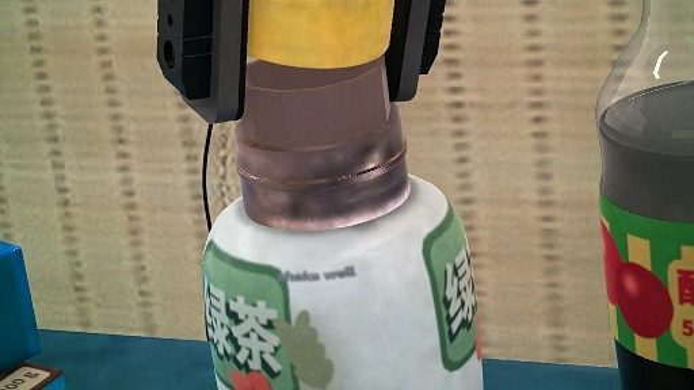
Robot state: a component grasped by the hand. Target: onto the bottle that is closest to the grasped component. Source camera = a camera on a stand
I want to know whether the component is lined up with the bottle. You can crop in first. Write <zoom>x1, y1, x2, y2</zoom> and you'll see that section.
<zoom>170, 0, 440, 270</zoom>
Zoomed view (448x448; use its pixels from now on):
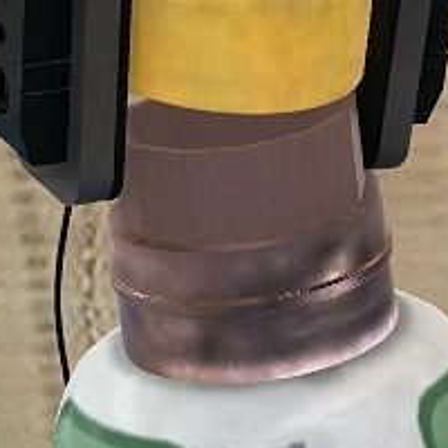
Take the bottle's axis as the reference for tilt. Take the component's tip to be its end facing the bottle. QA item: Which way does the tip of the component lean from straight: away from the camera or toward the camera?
The tip leans 7° away from the camera.
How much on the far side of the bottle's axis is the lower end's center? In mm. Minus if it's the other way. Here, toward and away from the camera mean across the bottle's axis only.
3.0
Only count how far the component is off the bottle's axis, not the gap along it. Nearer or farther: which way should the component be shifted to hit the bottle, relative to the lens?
Nearer
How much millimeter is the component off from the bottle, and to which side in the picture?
0.8 mm to the left
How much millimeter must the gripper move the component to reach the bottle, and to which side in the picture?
0.8 mm to the right
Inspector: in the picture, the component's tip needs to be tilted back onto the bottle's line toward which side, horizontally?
Right
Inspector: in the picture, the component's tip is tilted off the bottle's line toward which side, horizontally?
Left
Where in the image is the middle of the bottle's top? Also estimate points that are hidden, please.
[232, 111]
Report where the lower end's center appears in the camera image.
[218, 55]
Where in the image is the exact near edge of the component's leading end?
[222, 113]
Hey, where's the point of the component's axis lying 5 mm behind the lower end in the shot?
[222, 22]
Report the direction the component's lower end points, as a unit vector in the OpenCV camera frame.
[-0.12, 0.88, 0.46]
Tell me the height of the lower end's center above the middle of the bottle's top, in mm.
7.4 mm
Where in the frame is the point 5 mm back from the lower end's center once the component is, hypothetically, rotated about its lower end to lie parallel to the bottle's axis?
[214, 20]
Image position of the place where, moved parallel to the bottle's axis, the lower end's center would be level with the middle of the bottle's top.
[225, 106]
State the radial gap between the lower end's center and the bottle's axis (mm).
3.1 mm
